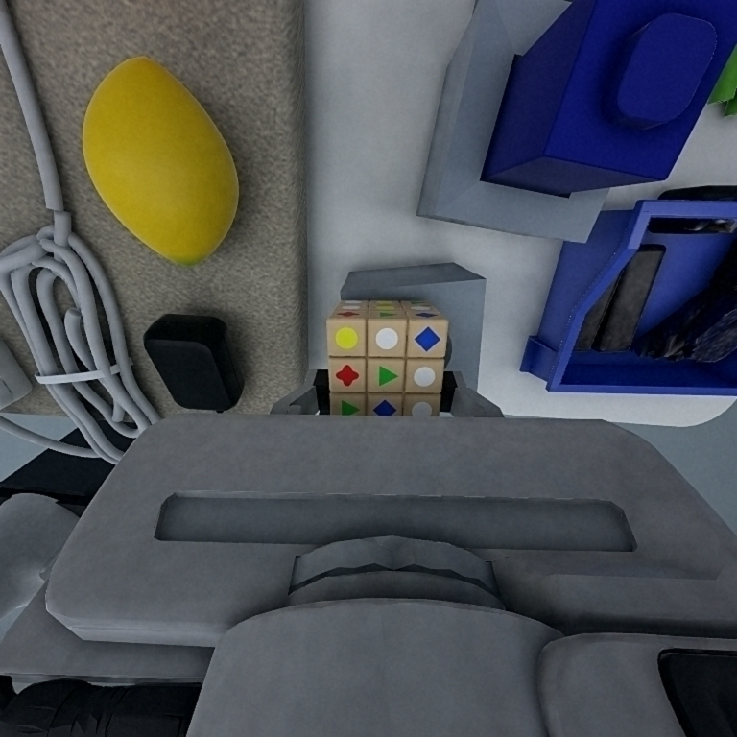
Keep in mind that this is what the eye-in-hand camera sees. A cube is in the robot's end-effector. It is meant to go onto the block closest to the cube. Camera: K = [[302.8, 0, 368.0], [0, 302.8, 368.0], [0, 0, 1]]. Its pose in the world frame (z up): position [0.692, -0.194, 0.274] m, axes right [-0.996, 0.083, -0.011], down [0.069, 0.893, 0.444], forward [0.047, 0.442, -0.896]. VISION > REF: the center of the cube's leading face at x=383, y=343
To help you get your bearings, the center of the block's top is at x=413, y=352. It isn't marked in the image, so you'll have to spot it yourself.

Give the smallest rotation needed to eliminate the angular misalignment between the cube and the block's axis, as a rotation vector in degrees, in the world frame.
[-5, 0, 0]
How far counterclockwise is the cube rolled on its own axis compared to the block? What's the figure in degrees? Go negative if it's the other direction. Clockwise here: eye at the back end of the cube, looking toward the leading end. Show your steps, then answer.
Across its leading end, its midline runs from x=340, y=342 to x=425, y=344
Matched to the block, that would run from x=341, y=346 to x=425, y=340
So it's rolled about 5° clockwise
So: -5
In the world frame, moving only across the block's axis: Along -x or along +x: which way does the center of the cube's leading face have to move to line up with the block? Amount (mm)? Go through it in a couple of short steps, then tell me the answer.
Move right ≈ 19.1 mm, along [-0.99, -0.15, 0.00]
Move to the far side ≈ 12.8 mm, along [-0.15, 0.99, 0.00]
x: 19.1 × -0.99 + 12.8 × -0.15 = -20.8 mm
So: -x, 20.8 mm
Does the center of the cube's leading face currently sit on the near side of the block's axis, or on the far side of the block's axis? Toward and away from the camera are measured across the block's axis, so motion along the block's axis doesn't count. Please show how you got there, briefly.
Leading end at x=383, y=343, block at x=413, y=352
Gap along the axis ≈ 4.2 mm
Pushed straight on, it lands at x=383, y=341
Its miss has a component of 17.2 px to the near side
Scale that way ≈ 1.34 px/mm
Offset = 17.2 / 1.34 = 12.8 mm
So: Near side
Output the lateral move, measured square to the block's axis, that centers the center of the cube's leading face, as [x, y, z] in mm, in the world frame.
[-20.8, 9.9, 0.0]
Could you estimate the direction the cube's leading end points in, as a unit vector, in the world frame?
[0.00, 0.09, -1.00]
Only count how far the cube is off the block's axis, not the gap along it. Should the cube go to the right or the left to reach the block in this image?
The right
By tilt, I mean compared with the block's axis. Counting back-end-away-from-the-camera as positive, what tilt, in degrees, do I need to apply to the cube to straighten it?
5 degrees
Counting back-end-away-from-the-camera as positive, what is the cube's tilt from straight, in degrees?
-5 degrees
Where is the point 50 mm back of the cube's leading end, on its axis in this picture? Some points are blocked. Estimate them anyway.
x=385, y=370
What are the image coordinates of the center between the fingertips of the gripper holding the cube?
x=383, y=378
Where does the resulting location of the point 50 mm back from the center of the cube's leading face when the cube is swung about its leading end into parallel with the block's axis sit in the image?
x=386, y=379
